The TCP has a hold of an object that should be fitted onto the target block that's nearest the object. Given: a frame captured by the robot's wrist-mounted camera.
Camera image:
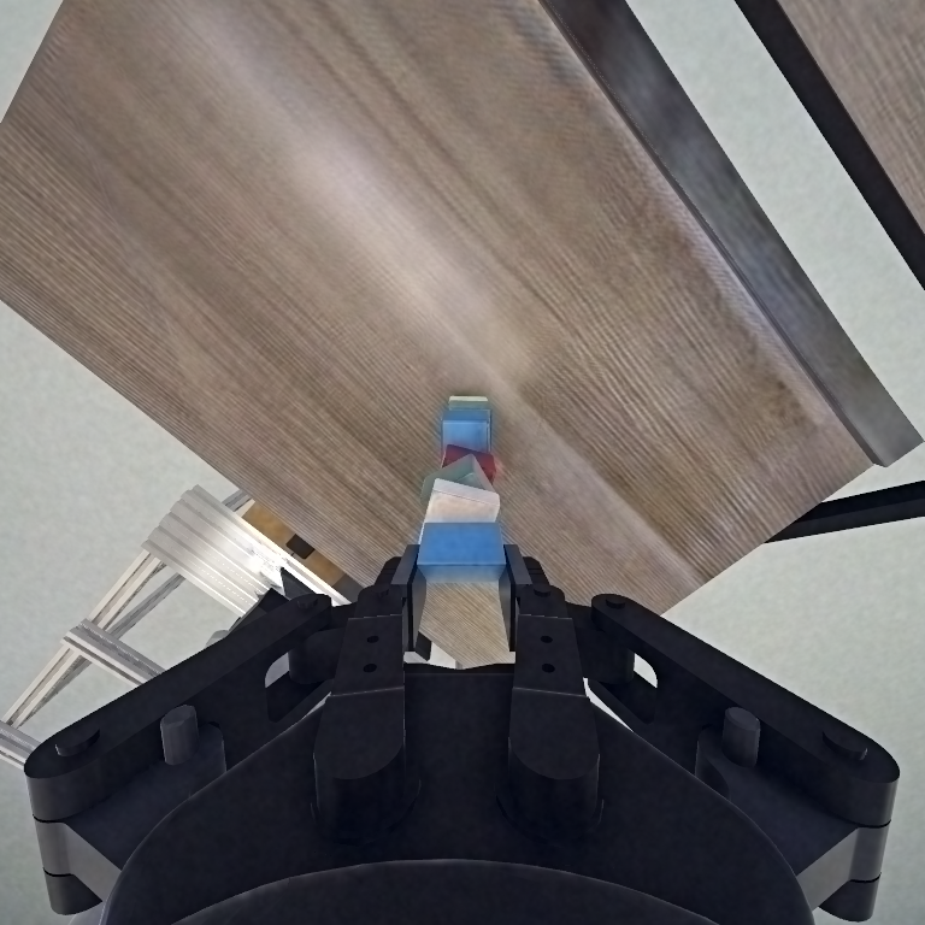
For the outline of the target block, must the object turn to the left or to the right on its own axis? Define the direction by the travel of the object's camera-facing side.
right
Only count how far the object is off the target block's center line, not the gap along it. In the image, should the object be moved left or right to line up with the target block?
Left
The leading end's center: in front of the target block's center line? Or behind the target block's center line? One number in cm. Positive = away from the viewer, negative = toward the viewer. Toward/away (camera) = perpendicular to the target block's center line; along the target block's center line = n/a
0.2
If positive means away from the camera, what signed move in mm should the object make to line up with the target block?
-2 mm
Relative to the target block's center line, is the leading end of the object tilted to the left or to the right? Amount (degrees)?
0°
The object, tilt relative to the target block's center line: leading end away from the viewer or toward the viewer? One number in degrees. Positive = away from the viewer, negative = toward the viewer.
-1
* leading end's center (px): (462, 551)
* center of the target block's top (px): (458, 526)
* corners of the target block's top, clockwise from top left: (432, 489), (500, 506), (482, 561), (417, 546)
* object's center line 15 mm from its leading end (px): (462, 573)
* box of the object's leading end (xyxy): [424, 520, 499, 581]
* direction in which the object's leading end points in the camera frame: [0.01, -0.34, 0.94]
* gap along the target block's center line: 1.7 cm
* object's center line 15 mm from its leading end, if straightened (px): (462, 573)
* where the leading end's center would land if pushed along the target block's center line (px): (462, 531)
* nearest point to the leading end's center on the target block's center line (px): (457, 546)
